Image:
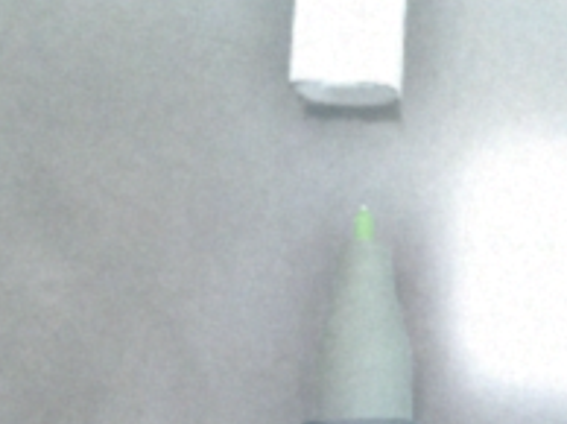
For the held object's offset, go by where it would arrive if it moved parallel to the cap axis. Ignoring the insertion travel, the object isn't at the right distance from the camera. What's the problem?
It's too close to the camera.
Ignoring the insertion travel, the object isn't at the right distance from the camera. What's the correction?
Move it farther from the camera.
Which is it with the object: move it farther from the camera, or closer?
Move it farther from the camera, 10.4 mm.
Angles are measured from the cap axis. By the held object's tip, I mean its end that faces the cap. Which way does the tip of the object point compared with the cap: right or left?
Left
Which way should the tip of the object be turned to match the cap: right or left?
Right
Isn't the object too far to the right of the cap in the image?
Yes
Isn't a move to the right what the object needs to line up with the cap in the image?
No
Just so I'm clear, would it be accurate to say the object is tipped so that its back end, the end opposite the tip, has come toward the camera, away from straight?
Yes
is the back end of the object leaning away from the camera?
no
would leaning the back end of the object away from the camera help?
yes
